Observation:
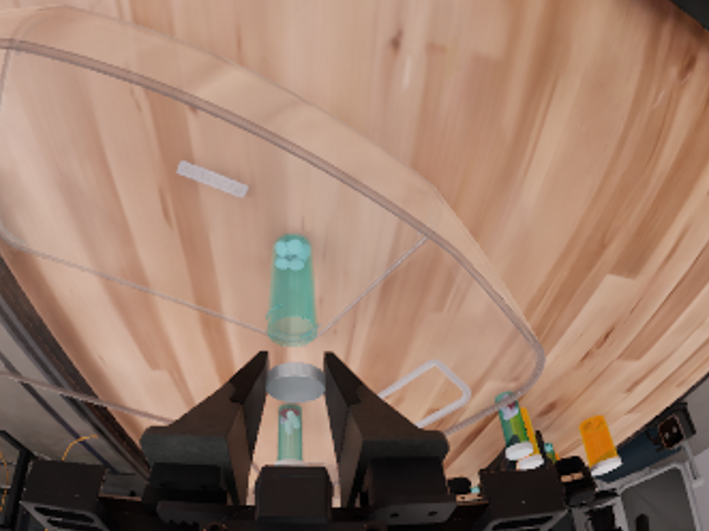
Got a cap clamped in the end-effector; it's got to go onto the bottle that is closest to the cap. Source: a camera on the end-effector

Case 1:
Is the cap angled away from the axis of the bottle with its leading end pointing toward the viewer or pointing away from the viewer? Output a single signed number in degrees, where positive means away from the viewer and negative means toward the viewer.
-4

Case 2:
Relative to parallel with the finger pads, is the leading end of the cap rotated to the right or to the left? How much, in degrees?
Hard to tell from this view: probably between 24 deg left and 10 deg right. I'd look again from closer, or from another side.

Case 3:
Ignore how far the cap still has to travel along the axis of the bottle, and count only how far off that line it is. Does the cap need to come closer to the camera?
Yes.

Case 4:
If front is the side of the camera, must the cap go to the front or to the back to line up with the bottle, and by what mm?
To the front, 11 mm.
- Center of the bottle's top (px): (292, 332)
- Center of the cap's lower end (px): (295, 377)
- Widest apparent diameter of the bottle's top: 51 px
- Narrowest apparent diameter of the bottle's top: 32 px
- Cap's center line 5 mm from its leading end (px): (295, 387)
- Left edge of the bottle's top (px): (266, 332)
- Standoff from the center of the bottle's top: 16 mm
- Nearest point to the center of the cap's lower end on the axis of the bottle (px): (292, 362)
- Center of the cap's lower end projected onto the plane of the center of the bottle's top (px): (295, 347)
